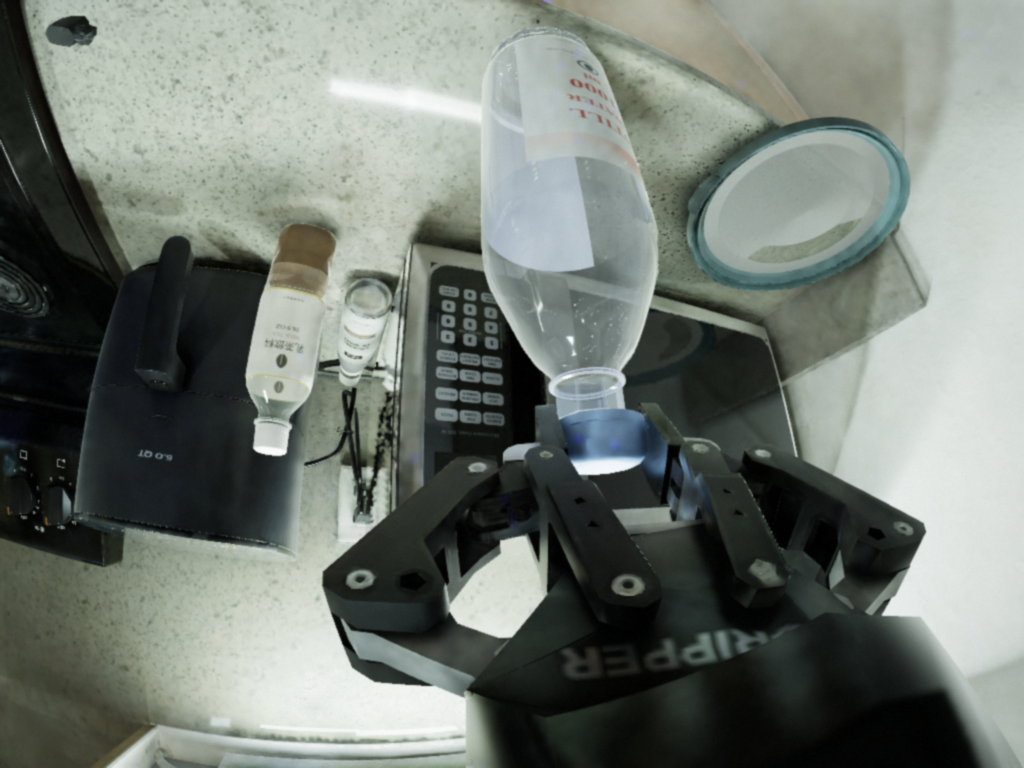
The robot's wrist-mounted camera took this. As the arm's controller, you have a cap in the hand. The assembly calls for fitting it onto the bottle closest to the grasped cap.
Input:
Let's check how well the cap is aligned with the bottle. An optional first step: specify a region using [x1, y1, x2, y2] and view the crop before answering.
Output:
[510, 350, 660, 500]
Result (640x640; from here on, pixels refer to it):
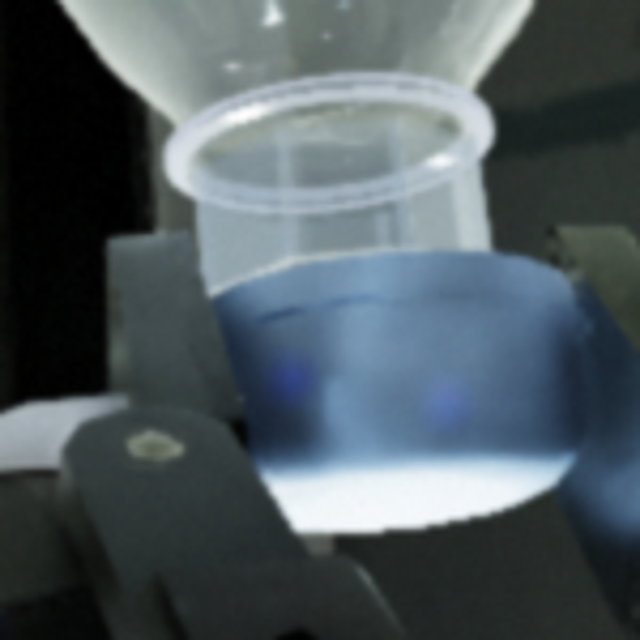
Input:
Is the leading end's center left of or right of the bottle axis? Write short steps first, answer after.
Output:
Leading end at (378, 310), bottle at (348, 299)
Gap along the axis ≈ 4.4 mm
Pushed straight on, it lands at (373, 261)
Its miss has a component of 29.2 px right
Scale that way ≈ 11.55 px/mm
Offset = 29.2 / 11.55 = 2.5 mm
Final answer: right
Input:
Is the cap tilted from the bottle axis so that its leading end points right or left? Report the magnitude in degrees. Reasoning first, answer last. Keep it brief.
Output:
Leading end at (378, 310)
10 mm back along its center line: (388, 426)
If it were straight, that would be at (390, 426)
The difference has a component of 2.0 px left
At about 12.21 px/mm, that's 2.0 / 12.21 = 0.2 mm
Its tail end leans asin(0.2 / 10) = 1° that way, so its leading end points right
Final answer: right, 1°
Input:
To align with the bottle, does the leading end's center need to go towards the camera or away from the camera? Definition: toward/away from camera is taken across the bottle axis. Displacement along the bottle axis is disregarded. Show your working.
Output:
Leading end at (378, 310), bottle at (348, 299)
Gap along the axis ≈ 4.4 mm
Pushed straight on, it lands at (373, 261)
Its miss has a component of 35.4 px towards the camera
Scale that way ≈ 3.56 px/mm
Offset = 35.4 / 3.56 = 9.9 mm
Final answer: away
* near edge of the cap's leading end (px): (373, 246)
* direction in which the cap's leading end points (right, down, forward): [-0.02, -0.92, 0.39]
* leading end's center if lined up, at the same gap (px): (352, 346)
